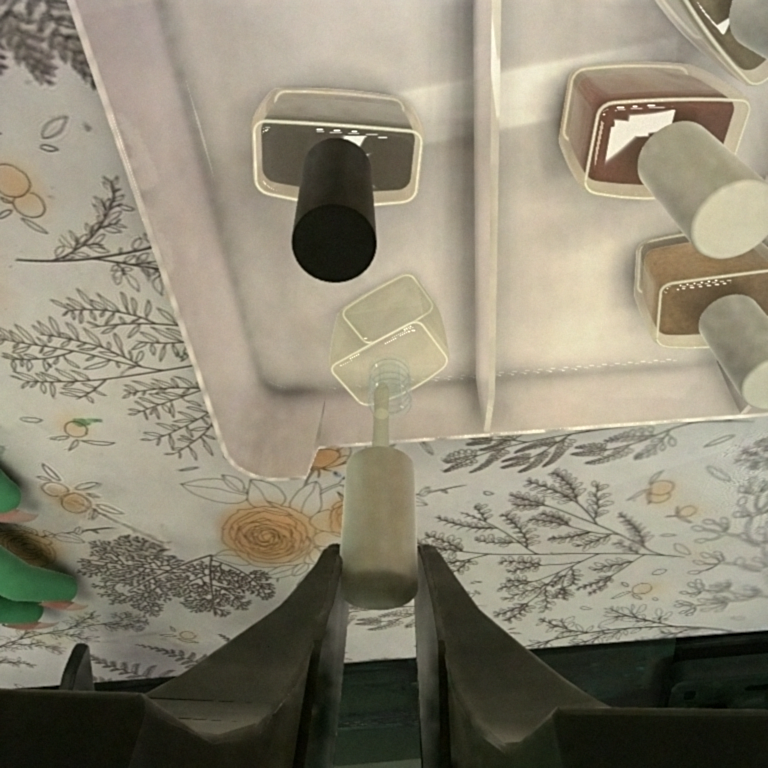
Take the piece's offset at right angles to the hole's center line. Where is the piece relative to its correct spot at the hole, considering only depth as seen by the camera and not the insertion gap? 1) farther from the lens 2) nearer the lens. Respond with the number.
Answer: 2
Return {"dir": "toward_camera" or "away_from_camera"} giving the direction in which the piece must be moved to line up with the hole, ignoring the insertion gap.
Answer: {"dir": "away_from_camera"}
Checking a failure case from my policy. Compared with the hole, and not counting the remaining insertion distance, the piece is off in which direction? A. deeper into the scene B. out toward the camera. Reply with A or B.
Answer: B
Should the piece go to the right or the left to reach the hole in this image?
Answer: The right
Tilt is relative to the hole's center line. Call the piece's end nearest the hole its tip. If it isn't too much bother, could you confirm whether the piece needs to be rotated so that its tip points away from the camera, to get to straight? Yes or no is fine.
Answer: Yes
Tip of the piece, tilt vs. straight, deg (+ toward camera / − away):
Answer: 4°
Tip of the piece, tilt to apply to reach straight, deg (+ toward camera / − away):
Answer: -4°
